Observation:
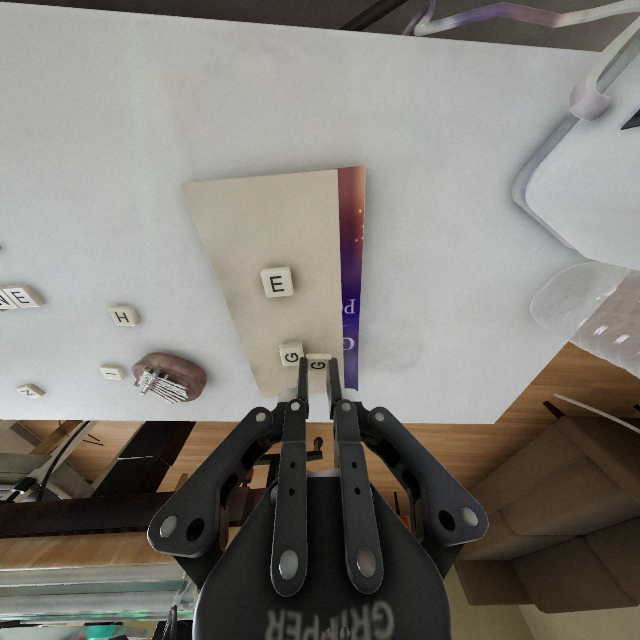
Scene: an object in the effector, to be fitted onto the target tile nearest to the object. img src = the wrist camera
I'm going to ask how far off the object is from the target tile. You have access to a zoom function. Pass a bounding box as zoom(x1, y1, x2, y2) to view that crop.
zoom(230, 270, 380, 420)
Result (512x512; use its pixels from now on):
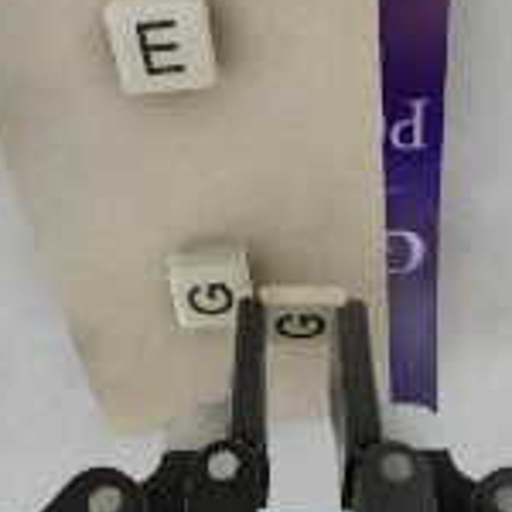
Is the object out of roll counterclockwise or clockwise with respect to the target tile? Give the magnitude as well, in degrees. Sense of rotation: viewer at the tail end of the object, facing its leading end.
Clockwise, 8 degrees
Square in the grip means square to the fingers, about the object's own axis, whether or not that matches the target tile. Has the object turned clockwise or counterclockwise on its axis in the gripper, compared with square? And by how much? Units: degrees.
Clockwise, 1 degree
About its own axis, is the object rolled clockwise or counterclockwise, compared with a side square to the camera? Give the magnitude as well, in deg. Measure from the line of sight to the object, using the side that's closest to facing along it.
Clockwise, 4 degrees
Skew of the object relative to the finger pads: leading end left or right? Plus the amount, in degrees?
Hard to tell from this view: somewhere between 27 degrees left and 11 degrees right. A closer look or another angle would help.
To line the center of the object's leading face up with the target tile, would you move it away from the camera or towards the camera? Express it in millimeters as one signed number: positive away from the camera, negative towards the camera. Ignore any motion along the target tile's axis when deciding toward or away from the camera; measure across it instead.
8.8
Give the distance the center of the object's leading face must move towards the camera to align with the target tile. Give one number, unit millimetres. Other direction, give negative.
-8.8
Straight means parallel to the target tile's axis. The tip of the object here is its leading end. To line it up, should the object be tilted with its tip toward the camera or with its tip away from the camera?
Tilt it 15° with its tip away from the camera.
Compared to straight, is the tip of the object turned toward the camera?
Yes
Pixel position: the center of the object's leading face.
(302, 307)
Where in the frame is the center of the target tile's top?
(212, 300)
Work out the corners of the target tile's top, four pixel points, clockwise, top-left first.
(166, 274), (245, 268), (254, 325), (181, 331)
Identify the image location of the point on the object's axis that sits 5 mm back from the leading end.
(302, 326)
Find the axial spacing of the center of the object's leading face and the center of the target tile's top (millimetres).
9.9 mm
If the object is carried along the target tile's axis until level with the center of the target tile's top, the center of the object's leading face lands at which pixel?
(301, 279)
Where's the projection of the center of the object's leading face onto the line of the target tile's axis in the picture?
(207, 329)
